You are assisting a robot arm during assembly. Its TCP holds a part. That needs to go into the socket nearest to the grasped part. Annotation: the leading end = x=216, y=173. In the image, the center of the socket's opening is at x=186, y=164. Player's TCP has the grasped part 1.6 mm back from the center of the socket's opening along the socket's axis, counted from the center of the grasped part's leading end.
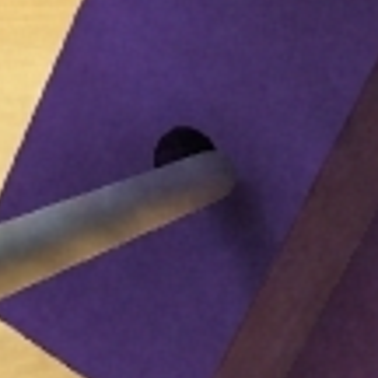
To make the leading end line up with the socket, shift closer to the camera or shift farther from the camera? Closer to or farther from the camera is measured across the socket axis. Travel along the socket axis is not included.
farther
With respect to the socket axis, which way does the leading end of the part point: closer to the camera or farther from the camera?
farther
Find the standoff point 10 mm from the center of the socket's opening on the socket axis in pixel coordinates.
x=137, y=176
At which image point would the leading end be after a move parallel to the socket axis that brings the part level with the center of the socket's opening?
x=223, y=171
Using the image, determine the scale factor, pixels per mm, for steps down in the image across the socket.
10.3
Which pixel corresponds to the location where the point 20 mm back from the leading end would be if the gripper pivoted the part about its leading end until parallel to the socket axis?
x=113, y=200
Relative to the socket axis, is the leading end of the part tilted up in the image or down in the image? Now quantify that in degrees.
3 degrees up
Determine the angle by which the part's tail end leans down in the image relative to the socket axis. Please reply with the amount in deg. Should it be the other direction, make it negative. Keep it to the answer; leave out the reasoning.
3
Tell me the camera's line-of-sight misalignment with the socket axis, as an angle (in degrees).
28
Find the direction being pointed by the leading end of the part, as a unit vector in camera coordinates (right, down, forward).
[0.22, -0.27, 0.94]
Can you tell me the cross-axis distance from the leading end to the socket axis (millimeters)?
4.1
